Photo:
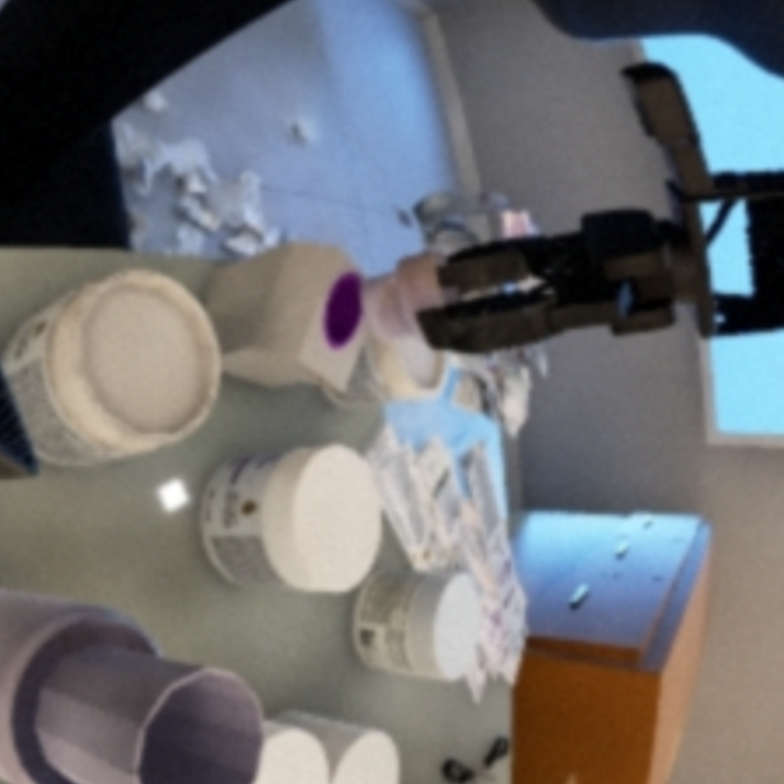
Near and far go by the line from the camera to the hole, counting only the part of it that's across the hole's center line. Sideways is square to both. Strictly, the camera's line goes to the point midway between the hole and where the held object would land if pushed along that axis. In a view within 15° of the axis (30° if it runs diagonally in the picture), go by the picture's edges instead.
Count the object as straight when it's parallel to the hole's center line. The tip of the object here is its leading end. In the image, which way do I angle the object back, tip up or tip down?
Tip up
